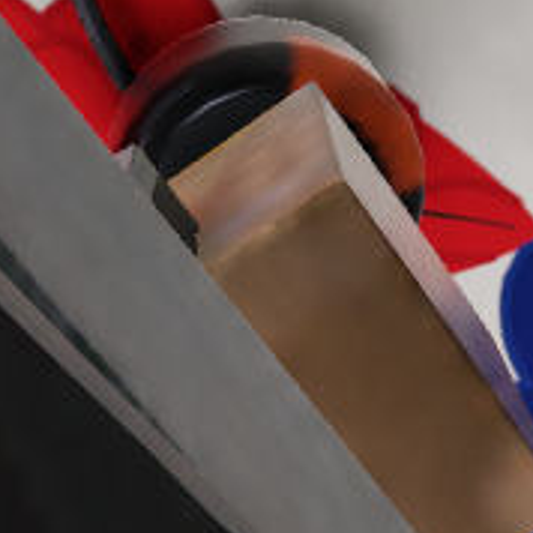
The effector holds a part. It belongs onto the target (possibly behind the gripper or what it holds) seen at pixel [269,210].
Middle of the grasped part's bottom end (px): (271,305)
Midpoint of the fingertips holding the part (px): (269,392)
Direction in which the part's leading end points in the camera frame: [0.05, -0.38, 0.93]
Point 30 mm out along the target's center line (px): (295,290)
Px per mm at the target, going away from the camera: 4.8
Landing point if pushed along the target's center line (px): (260,263)
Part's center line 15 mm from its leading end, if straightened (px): (283,350)

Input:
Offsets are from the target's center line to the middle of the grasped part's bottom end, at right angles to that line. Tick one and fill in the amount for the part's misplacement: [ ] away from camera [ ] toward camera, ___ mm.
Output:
Away from camera, 10.2 mm

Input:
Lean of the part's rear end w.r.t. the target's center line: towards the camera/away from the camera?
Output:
Towards

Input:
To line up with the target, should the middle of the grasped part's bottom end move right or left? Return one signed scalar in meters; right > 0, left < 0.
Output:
0.0046

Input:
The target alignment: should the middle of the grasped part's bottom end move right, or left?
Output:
Right

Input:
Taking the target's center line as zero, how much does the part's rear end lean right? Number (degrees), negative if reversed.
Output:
-4.4

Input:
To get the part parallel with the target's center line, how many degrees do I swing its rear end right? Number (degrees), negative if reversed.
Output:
4.4
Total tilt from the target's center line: 9.8 deg
